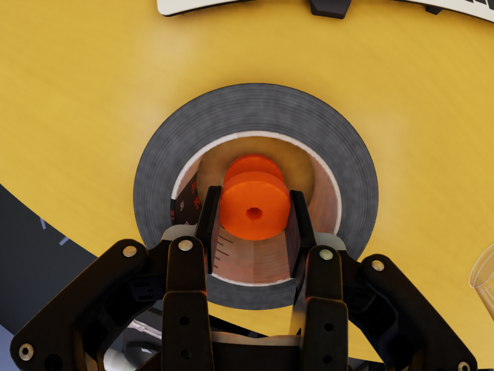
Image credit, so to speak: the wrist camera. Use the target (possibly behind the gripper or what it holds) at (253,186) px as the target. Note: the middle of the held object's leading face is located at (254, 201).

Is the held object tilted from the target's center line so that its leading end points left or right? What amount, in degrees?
right, 0.4 deg
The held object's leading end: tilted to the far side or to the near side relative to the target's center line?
near side
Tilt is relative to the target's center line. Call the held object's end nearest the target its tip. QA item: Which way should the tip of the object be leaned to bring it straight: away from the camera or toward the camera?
The tip should be leaned 13.6° away from the camera.
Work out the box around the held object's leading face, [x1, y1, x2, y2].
[219, 170, 290, 228]
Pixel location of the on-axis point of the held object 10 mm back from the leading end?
(254, 214)
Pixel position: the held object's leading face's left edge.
(218, 201)
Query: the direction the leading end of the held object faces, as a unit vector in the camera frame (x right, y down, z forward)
[0.03, -0.54, 0.84]
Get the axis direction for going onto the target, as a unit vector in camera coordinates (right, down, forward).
[0.03, -0.33, 0.94]
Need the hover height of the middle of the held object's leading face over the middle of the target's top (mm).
22.5 mm
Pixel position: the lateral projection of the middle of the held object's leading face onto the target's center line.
(253, 201)
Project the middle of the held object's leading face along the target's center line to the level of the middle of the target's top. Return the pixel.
(254, 186)
